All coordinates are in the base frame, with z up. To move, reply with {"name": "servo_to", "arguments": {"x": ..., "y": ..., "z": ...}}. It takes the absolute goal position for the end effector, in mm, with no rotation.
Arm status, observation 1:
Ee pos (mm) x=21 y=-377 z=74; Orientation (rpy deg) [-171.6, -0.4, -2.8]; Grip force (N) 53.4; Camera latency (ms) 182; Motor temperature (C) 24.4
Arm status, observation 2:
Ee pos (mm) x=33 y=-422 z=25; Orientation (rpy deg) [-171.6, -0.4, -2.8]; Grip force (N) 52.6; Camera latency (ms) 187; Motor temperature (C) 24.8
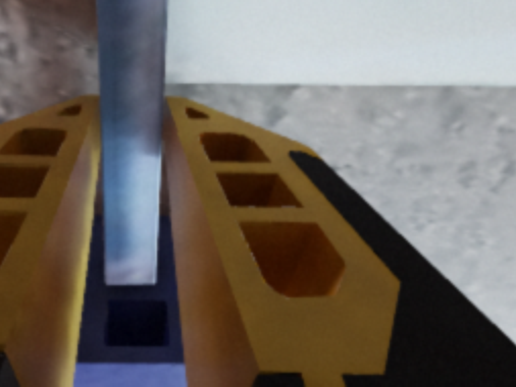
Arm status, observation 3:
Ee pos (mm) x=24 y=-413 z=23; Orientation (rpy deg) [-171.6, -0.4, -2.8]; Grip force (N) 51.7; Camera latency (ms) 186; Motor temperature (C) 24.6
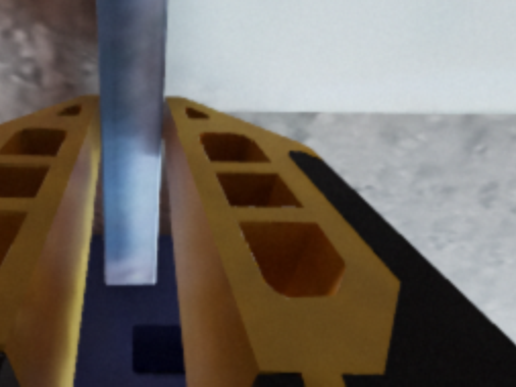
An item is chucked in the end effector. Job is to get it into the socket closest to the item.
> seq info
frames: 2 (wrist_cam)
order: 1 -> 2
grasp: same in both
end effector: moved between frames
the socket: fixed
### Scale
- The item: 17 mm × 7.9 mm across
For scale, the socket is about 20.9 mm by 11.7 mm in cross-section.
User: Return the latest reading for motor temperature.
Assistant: 24.6 C

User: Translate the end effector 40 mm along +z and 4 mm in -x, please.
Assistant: {"name": "servo_to", "arguments": {"x": 20, "y": -413, "z": 63}}
